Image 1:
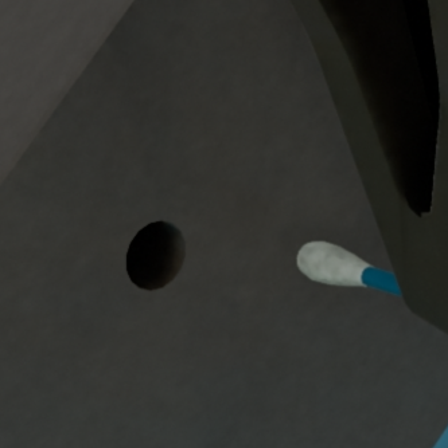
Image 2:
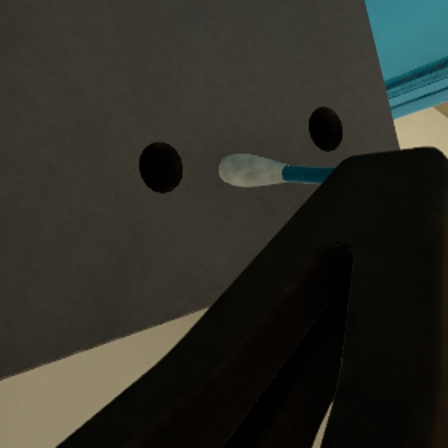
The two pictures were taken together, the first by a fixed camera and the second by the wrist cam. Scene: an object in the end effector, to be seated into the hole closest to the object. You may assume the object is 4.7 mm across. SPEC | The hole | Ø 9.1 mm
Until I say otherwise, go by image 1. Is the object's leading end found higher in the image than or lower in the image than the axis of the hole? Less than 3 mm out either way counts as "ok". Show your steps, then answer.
Leading end at (305,256), hole at (155,255)
Gap along the axis ≈ 26.8 mm
Pushed straight in, it lands at (176,200)
Its miss has a component of 58.9 px up in the image
Scale that way ≈ 7.92 px/mm
Offset = 58.9 / 7.92 = 7.4 mm
So: higher
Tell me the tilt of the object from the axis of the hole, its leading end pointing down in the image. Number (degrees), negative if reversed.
+3
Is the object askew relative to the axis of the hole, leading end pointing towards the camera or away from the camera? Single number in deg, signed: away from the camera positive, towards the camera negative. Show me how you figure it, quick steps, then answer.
Leading end at (305,256)
10 mm back along its center line: (349,270)
If it were straight, that would be at (357,279)
The difference has a component of 10.6 px towards the camera
At about 6.32 px/mm, that's 10.6 / 6.32 = 1.7 mm
Its tail end leans asin(1.7 / 10) = 10° that way, so its leading end points away from the camera
So: +10
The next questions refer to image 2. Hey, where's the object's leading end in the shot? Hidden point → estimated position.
(223,168)
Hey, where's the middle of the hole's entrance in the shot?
(161,167)
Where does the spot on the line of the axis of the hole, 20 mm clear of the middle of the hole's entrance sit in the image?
(228,150)
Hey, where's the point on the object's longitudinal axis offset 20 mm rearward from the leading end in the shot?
(316,175)
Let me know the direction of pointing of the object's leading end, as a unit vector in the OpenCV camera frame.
[-0.58, -0.04, 0.81]
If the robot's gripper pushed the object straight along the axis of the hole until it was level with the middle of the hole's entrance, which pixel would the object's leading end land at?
(131,189)
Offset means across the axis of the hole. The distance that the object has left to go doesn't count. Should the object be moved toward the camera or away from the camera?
away from the camera
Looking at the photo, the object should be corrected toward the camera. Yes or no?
No
